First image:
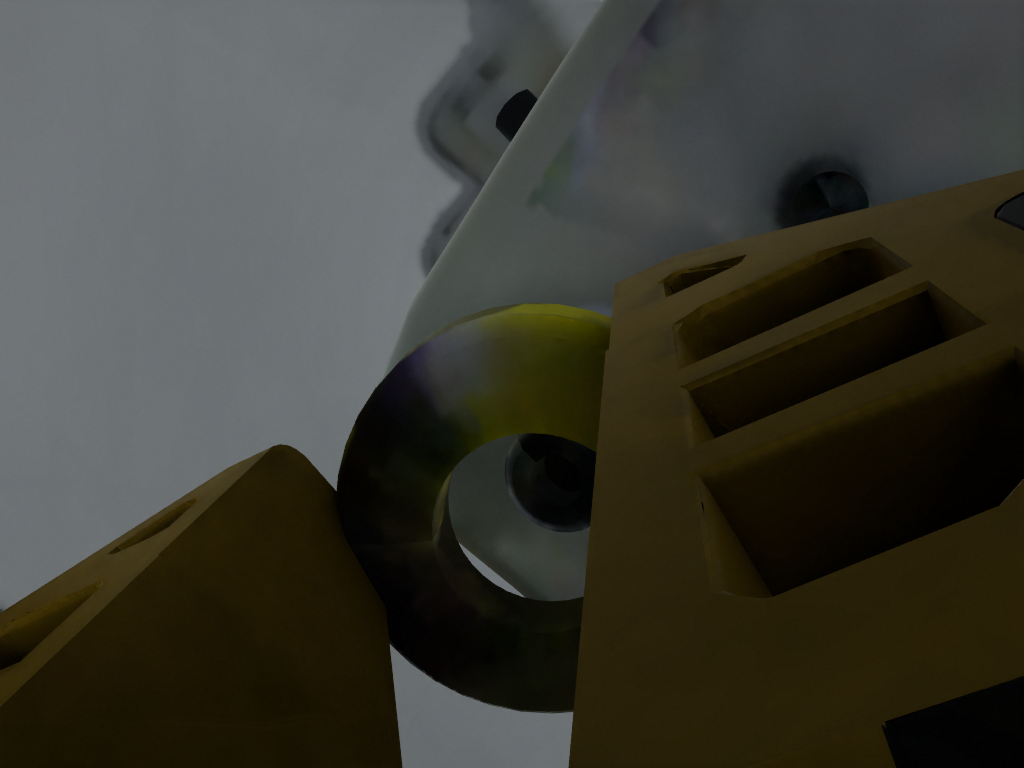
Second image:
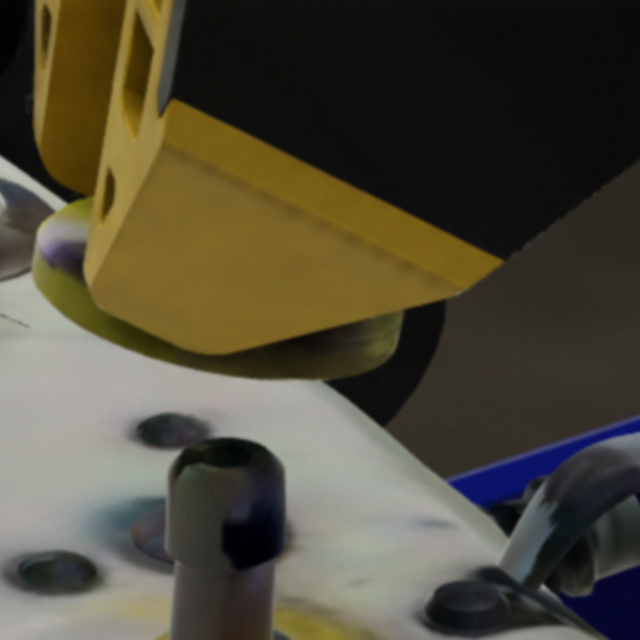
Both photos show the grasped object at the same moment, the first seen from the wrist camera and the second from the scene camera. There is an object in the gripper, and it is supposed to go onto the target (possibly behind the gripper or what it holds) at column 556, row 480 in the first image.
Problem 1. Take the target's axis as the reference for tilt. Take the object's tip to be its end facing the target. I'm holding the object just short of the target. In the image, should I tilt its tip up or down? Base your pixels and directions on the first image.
Down
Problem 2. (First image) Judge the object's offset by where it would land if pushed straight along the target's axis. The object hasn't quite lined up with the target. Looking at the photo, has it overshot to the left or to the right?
It has overshot to the right.
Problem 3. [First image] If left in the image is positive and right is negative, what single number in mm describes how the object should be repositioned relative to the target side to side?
+2 mm
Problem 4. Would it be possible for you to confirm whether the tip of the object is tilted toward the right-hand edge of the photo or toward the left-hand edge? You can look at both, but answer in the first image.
It is tilted toward the left-hand edge.
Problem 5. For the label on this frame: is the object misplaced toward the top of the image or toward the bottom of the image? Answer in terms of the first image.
Top
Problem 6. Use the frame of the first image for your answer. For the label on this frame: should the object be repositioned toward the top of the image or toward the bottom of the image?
Bottom
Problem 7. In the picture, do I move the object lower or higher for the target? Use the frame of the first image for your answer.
Move it lower in the picture.
